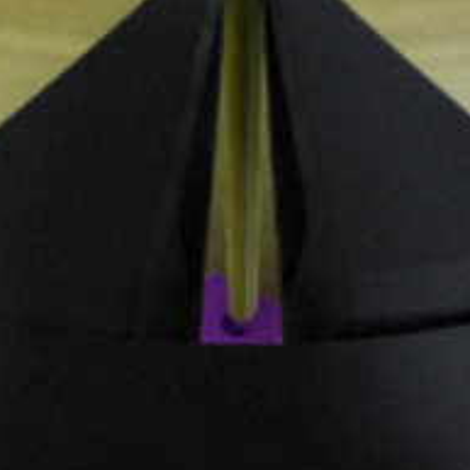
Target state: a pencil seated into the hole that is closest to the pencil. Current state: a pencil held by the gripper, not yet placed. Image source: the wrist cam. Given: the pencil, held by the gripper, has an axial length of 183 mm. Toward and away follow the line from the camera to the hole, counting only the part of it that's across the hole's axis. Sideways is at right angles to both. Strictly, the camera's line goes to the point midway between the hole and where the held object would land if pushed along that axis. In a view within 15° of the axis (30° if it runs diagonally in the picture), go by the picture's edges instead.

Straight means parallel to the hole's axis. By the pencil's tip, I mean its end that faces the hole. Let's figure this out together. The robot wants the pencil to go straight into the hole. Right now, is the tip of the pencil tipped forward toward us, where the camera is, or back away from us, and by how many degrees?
Forward toward us, 11 degrees.

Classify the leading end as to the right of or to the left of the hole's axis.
Right

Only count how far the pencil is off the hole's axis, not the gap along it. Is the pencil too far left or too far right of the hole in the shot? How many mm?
Right, 3.4 mm

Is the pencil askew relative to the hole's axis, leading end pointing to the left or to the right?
Left

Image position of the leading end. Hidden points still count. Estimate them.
(242, 311)

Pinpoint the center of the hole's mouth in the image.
(236, 323)

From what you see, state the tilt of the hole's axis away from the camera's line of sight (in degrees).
15°

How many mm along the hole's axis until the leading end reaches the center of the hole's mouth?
Hard to tell at this size: probably 0 to 20 mm. A closer look would help.

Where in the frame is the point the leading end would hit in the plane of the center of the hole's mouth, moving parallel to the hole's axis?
(247, 321)

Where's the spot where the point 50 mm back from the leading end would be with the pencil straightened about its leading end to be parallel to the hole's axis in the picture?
(217, 258)
